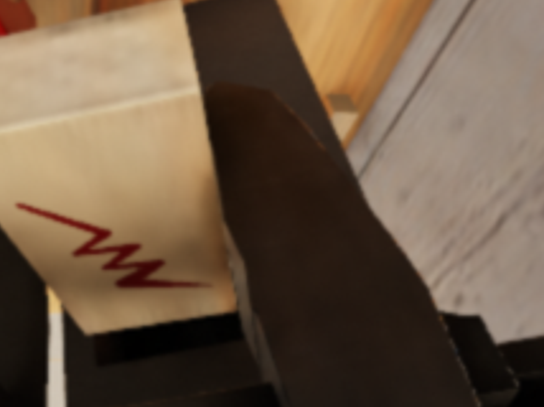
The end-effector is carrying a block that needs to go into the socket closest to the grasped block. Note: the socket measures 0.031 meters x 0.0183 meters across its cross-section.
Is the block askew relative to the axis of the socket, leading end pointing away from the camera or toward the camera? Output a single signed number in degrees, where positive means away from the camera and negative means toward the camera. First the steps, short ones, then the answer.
If it were straight, the block would be seen about 28° from end-on
It's seen about 25° from end-on
Its back end leans 28 - 25 = 3° toward the camera, so its leading end points away from the camera
So: 3
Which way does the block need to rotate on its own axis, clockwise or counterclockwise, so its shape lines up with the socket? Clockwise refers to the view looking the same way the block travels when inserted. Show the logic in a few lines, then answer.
Across its leading end, its midline runs from [85, 298] to [230, 274]
Matched to the socket, that would run from [85, 300] to [229, 272]
So it's rolled about 2° clockwise
So: Counterclockwise
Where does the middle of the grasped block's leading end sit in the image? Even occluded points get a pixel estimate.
[156, 286]
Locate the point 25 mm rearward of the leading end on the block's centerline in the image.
[130, 223]
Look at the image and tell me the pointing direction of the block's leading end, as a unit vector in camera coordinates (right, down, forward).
[0.21, 0.56, 0.80]
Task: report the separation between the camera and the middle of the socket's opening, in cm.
12.4 cm
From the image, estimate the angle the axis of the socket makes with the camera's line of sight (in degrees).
26 degrees
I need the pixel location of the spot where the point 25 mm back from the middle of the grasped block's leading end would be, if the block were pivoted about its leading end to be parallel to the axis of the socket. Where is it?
[126, 216]
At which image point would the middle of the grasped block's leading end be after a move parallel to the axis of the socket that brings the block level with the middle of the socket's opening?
[166, 309]
